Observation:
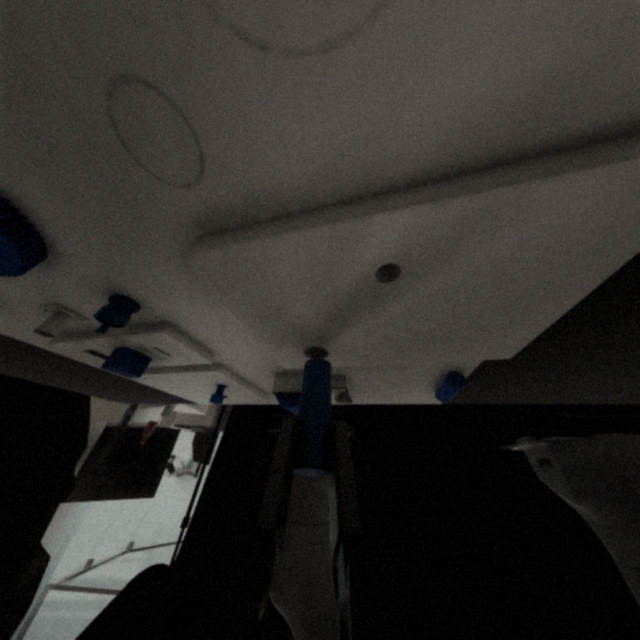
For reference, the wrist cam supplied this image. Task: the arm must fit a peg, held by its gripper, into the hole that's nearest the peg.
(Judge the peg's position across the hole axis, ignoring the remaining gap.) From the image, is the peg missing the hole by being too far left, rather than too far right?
No
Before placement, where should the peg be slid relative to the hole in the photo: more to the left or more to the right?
It should be slid more to the left.
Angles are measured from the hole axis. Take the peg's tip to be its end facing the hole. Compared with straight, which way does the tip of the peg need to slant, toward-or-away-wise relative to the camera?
Toward the camera
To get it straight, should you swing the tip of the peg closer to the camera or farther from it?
closer
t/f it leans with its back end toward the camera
true
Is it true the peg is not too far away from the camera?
Yes
